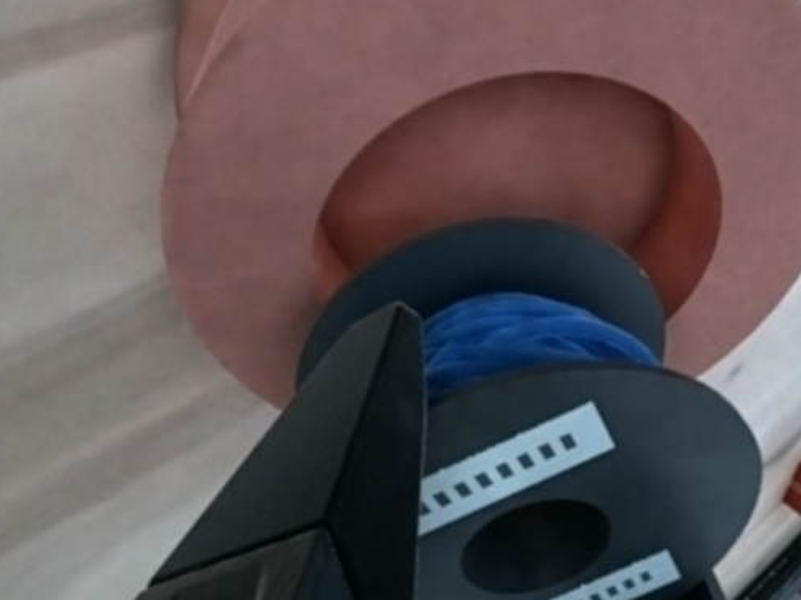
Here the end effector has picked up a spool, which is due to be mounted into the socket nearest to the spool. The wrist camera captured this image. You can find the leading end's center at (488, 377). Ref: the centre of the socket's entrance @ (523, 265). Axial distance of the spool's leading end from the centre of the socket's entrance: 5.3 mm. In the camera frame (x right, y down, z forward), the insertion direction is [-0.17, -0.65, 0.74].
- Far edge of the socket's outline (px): (548, 387)
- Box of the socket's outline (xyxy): [311, 72, 722, 395]
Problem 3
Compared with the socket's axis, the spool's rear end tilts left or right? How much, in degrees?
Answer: Right, 3°
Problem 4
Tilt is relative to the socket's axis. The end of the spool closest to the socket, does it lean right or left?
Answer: It leans left.
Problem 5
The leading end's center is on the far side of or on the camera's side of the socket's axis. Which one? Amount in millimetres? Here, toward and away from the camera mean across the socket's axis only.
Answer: Far side, 21.3 mm
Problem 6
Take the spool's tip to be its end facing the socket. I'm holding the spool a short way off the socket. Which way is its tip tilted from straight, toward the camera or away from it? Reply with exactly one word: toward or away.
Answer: away
